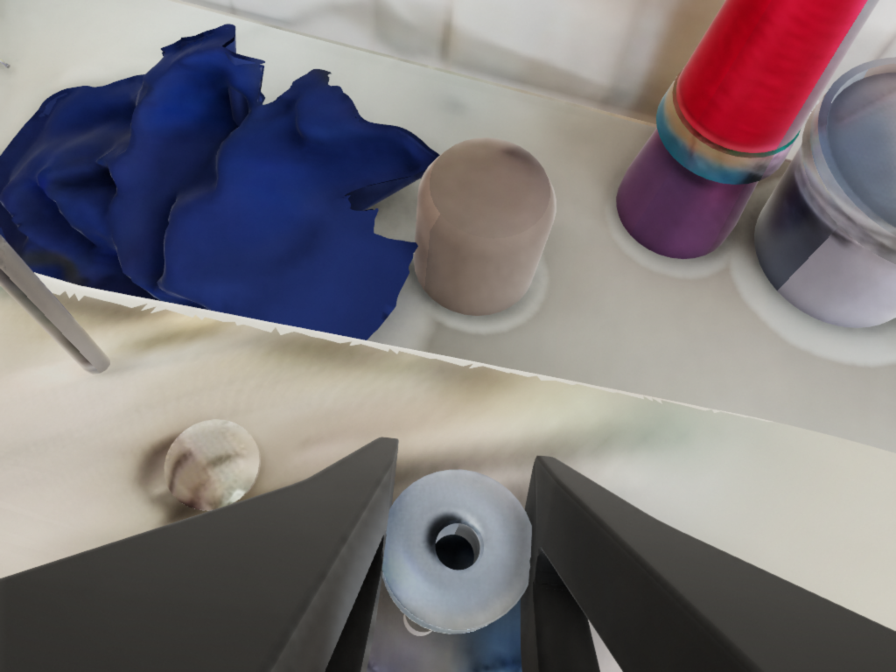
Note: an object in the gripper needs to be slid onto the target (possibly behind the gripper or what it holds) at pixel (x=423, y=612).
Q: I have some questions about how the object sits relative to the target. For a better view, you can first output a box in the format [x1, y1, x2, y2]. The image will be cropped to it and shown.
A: [310, 410, 560, 660]
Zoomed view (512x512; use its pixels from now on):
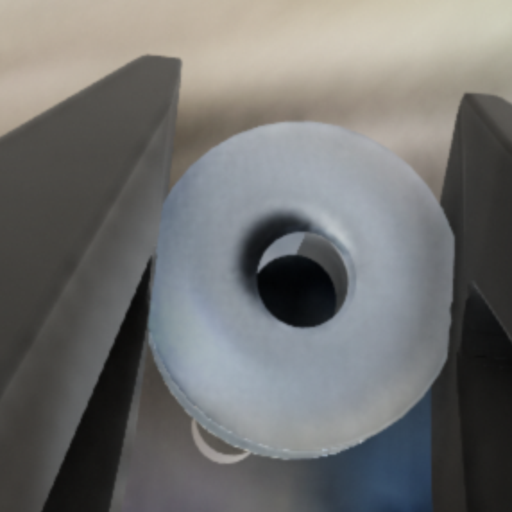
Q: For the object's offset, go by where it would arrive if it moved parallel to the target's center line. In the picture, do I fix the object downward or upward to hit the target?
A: Fix it downward in the picture.
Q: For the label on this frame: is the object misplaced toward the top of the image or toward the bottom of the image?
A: Top
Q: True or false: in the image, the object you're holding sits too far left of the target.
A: False
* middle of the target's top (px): (233, 414)
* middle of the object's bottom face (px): (293, 299)
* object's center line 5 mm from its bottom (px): (299, 287)
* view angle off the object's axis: 10 deg
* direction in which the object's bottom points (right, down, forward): [-0.07, 0.42, 0.90]
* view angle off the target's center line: 5 deg
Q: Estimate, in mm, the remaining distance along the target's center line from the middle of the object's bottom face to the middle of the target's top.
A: Can't tell exactly when looking along the axis: probably 0 to 12 mm. A look from the side would help.
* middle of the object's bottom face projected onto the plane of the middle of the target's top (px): (283, 316)
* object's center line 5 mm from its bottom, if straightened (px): (299, 288)
